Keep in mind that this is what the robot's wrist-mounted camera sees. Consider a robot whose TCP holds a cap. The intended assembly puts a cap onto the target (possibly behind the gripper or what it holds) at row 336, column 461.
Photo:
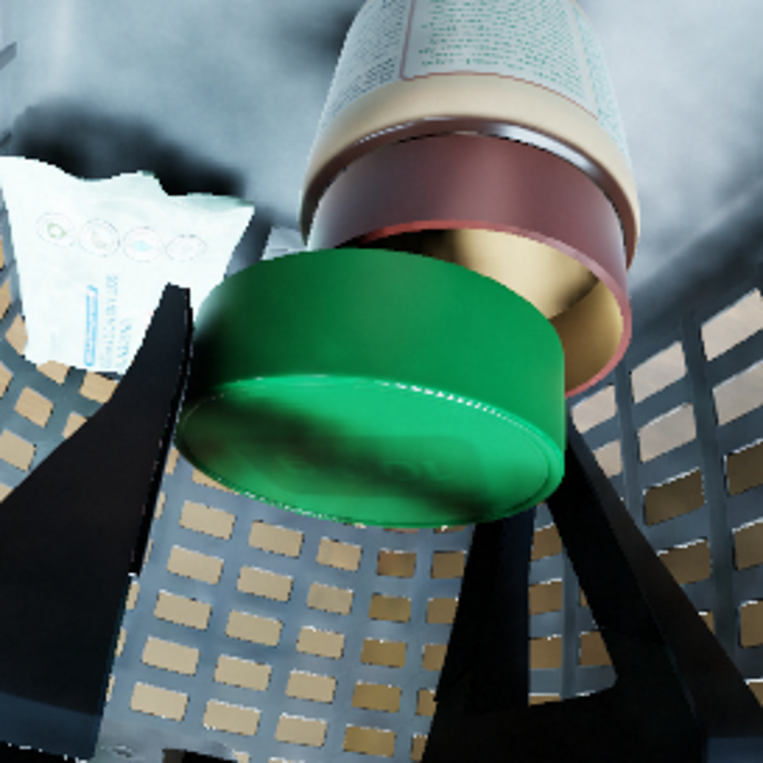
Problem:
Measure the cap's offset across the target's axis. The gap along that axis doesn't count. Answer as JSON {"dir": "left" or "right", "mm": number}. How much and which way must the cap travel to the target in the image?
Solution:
{"dir": "right", "mm": 14.3}

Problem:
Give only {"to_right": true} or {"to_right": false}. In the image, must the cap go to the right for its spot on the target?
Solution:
{"to_right": true}

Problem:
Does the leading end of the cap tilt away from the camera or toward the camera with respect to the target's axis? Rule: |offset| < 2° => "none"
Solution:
none

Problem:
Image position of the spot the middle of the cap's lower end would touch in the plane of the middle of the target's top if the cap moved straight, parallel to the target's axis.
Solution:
[378, 350]

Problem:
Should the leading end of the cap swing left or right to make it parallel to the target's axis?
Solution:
right

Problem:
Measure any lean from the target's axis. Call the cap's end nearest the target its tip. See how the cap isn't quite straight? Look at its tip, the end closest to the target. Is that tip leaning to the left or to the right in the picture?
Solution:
Left

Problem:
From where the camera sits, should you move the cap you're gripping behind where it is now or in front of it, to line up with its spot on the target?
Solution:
In front

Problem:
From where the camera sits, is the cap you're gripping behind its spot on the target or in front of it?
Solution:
Behind

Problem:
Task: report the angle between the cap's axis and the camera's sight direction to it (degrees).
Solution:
61°

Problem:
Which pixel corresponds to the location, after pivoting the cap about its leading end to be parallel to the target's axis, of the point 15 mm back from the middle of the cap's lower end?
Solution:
[363, 443]

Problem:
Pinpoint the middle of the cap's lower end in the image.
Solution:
[376, 367]
